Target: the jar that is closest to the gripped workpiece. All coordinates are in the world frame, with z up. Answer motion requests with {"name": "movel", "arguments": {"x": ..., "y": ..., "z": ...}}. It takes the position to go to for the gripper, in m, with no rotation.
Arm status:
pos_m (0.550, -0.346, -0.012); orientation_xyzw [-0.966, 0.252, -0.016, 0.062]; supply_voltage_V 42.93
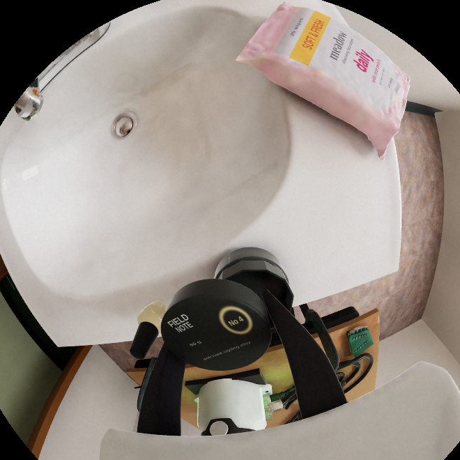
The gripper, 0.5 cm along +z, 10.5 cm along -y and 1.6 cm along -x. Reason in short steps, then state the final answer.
Now at (0.550, -0.346, -0.012)
Move by (-0.016, -0.105, 0.005)
x: 0.550 - 0.016 = 0.534
y: -0.346 - 0.105 = -0.451
z: -0.012 + 0.005 = -0.007
So: {"name": "movel", "arguments": {"x": 0.534, "y": -0.451, "z": -0.007}}
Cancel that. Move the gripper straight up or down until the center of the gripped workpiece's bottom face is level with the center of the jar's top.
{"name": "movel", "arguments": {"x": 0.550, "y": -0.346, "z": -0.029}}
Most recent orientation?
[-0.966, 0.252, -0.016, 0.062]
